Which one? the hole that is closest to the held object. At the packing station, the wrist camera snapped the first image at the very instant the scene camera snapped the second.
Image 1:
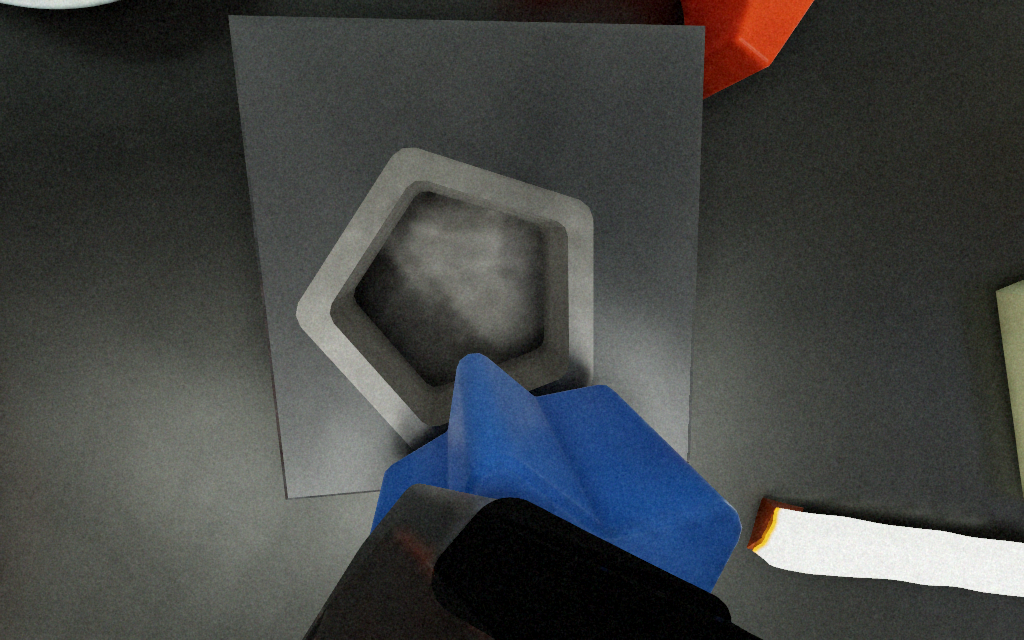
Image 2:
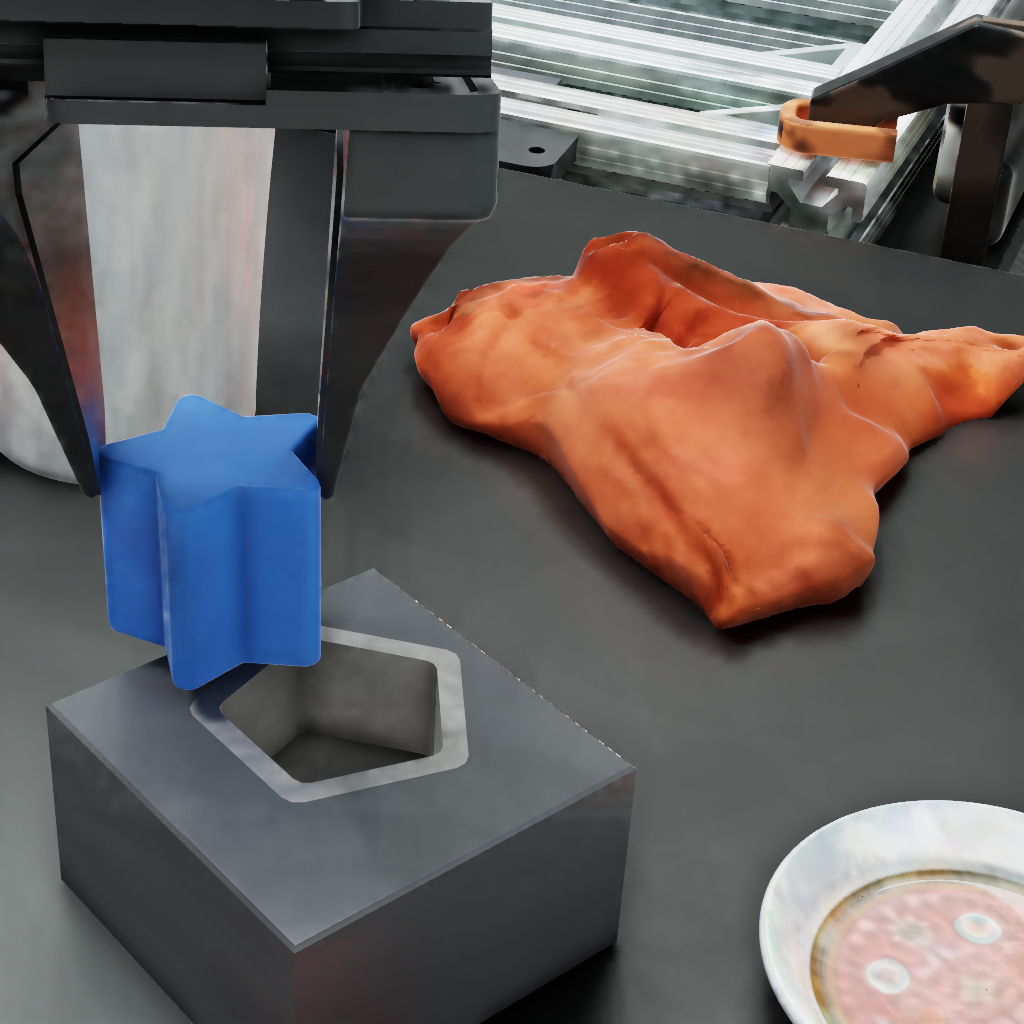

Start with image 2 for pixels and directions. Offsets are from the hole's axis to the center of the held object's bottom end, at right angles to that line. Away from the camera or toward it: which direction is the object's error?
Away from the camera.

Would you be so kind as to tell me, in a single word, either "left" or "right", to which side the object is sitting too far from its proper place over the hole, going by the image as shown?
left
